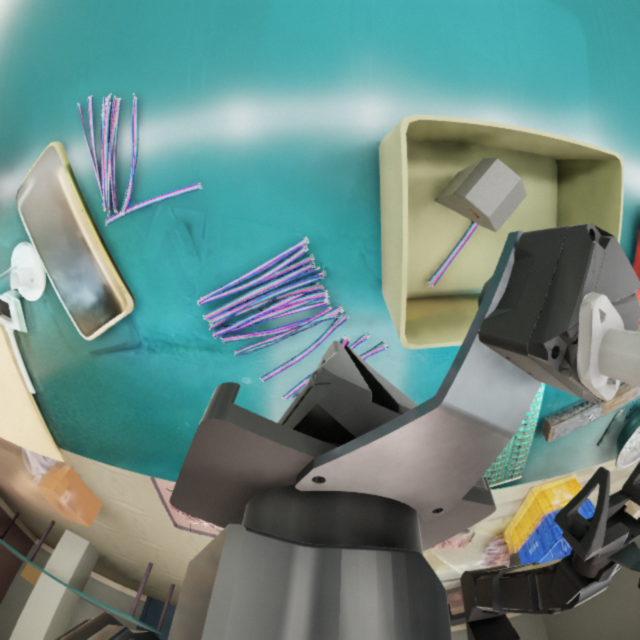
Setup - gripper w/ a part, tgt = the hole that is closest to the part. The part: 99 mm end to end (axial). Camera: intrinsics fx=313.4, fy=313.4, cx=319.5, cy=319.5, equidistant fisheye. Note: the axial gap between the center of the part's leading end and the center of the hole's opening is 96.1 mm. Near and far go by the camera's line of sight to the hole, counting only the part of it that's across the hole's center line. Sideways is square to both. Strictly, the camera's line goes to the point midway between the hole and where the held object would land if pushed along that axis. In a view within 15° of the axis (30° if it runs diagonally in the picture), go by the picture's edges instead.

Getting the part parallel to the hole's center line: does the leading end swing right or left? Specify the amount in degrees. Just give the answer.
Right, 10.4°
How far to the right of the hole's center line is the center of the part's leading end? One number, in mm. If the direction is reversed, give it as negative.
-6.7
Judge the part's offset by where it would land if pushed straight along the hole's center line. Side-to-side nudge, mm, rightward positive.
6.7 mm
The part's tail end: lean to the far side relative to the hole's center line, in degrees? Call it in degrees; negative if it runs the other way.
-7.1
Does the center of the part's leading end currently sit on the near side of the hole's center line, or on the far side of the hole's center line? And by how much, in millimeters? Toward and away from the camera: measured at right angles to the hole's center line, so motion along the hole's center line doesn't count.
Unclear from this view: somewhere between 13.0 mm to the near side and 2.0 mm to the near side. I'd look again from closer, or from another side.
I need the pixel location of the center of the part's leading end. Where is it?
(347, 336)
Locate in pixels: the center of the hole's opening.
(474, 213)
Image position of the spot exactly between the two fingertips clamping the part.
(336, 352)
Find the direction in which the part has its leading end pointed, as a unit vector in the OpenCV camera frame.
[0.50, -0.84, -0.21]
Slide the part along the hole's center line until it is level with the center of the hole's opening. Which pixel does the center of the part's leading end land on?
(466, 202)
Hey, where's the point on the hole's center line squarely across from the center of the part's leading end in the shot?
(359, 342)
